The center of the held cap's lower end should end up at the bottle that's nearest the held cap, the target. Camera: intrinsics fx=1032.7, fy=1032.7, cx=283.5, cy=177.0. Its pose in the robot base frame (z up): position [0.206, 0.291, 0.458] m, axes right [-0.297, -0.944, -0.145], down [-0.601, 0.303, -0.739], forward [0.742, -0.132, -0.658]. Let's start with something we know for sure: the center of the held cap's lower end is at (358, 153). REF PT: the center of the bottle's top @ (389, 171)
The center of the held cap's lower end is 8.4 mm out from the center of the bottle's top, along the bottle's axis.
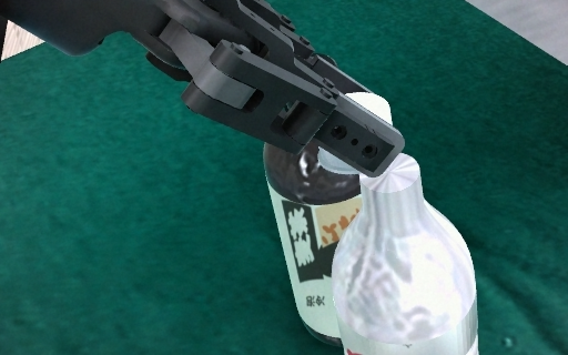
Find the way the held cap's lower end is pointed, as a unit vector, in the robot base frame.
[-0.20, 0.04, -0.98]
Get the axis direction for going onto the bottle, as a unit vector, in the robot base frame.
[0.00, 0.00, -1.00]
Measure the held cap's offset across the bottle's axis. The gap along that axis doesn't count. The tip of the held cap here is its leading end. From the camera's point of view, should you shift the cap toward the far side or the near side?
The near side
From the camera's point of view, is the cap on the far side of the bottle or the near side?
The far side
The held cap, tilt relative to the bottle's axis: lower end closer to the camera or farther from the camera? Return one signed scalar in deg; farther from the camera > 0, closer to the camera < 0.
-12
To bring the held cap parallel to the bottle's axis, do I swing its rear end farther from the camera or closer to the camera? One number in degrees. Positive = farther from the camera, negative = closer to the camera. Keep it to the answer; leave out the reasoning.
-12
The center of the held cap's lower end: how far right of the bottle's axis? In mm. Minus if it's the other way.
-12.3
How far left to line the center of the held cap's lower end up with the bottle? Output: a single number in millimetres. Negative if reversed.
-12.3
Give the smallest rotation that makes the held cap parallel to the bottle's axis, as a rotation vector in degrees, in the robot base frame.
[-2, -11, 0]
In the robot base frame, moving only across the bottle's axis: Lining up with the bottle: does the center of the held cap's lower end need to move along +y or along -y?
-y
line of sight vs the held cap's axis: 61°
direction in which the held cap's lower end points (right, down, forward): [0.16, 0.86, 0.49]
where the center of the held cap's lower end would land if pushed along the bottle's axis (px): (360, 168)
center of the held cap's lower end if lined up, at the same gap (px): (387, 156)
